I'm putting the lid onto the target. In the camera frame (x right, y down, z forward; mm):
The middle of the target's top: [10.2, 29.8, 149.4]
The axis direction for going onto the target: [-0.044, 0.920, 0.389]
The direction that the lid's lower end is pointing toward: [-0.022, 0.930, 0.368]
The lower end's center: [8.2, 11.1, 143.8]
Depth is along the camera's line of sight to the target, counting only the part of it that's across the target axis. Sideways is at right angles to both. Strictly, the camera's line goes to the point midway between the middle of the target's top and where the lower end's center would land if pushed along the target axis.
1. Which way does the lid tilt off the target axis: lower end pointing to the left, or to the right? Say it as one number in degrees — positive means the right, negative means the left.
+1
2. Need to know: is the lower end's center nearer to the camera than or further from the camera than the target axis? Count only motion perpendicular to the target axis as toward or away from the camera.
further
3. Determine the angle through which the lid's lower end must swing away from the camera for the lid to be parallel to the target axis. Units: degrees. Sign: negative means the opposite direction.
+1
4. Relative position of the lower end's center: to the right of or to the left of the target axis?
left
